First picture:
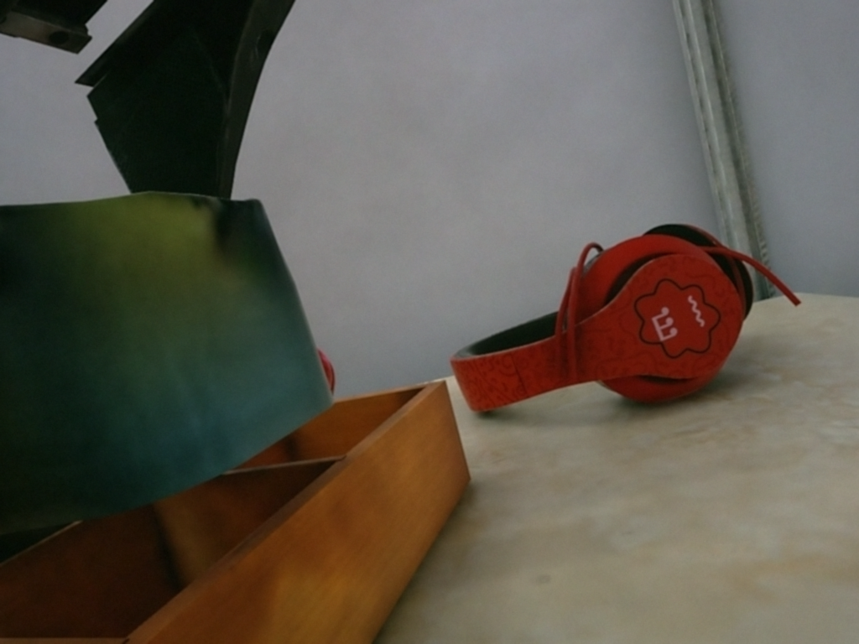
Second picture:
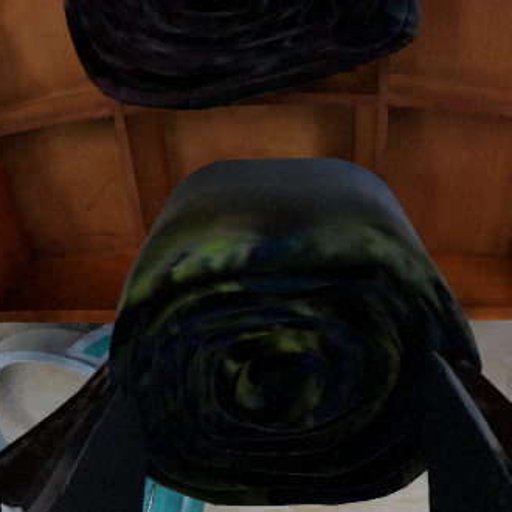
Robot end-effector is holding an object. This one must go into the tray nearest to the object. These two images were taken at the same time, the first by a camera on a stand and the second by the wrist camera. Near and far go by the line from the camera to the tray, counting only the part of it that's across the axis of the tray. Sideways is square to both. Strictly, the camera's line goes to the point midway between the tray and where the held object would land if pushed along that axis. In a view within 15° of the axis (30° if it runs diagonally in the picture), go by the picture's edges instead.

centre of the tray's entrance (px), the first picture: [138, 537]
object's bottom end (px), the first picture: [180, 458]
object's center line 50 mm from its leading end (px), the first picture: [122, 286]
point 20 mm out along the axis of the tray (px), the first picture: [116, 468]
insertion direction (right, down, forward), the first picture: [0.25, 0.96, 0.09]
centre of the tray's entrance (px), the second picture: [255, 218]
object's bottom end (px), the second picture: [285, 273]
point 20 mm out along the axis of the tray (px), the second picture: [251, 248]
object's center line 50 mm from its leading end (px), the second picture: [287, 379]
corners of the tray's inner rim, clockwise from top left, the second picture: [123, 114], [378, 103], [361, 309], [162, 311]
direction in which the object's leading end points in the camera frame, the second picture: [0.03, -0.58, 0.81]
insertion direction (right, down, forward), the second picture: [0.04, -0.63, 0.78]
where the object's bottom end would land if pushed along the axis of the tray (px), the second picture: [285, 246]
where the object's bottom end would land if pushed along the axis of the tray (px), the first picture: [198, 515]

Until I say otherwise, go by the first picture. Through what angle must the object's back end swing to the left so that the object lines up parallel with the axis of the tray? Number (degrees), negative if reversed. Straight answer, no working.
-1

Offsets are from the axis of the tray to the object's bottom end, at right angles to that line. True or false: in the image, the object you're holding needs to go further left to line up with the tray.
True

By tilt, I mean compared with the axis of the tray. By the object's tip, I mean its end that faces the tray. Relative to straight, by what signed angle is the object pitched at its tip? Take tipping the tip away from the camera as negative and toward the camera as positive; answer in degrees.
+3°

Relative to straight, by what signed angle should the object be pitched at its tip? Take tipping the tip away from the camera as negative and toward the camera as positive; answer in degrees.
-3°
